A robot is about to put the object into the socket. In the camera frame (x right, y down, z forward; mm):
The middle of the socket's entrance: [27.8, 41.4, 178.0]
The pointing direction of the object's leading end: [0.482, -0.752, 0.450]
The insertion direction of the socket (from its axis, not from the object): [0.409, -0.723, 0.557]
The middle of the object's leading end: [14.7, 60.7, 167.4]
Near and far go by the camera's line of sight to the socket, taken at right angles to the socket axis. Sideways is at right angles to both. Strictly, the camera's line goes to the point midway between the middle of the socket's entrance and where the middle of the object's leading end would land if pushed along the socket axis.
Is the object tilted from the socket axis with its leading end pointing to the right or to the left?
Right
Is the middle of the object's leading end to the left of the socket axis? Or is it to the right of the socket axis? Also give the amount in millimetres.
Left, 2.9 mm
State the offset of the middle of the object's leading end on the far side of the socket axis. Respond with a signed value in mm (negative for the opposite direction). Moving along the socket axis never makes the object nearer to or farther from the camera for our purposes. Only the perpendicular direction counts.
3.5
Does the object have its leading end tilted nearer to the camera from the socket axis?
Yes
